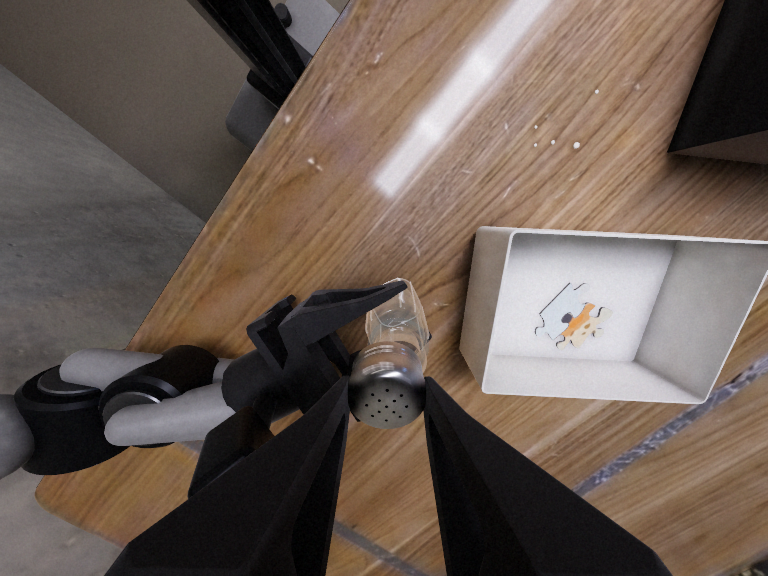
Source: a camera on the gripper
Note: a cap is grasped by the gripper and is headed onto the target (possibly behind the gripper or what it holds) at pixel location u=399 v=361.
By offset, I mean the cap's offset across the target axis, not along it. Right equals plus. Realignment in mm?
6.4 mm
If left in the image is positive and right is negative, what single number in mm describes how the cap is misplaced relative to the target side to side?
+6.4 mm
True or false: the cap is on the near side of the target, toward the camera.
True
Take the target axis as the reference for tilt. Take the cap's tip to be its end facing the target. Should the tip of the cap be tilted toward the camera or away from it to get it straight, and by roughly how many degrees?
Away from the camera, 6°
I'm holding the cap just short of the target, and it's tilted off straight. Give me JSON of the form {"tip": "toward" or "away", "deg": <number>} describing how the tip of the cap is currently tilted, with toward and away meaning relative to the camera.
{"tip": "toward", "deg": 6}
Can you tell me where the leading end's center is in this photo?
(387, 370)
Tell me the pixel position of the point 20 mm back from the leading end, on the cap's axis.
(386, 404)
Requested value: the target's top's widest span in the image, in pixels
55 px
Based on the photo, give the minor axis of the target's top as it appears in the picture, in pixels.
48 px
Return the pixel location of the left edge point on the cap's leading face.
(352, 371)
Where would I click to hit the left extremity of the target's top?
(371, 362)
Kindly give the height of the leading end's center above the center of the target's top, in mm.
15.5 mm
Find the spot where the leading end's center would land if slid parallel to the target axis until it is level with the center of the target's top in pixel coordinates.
(387, 353)
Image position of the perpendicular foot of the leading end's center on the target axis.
(400, 379)
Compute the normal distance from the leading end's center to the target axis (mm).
8.2 mm
